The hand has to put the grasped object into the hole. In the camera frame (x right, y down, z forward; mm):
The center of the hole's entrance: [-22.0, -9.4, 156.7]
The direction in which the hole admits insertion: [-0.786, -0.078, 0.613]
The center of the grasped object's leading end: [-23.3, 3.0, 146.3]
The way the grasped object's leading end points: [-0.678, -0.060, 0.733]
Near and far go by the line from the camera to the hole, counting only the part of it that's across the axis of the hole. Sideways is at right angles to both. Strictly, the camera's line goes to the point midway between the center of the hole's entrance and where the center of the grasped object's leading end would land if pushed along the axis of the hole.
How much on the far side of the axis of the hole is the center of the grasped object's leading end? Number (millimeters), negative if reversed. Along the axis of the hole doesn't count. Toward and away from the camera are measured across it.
-8.3
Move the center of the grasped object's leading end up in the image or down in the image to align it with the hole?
up
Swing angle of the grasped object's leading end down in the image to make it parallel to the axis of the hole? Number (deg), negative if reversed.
0
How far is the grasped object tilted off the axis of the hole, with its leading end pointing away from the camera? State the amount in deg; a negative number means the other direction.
9
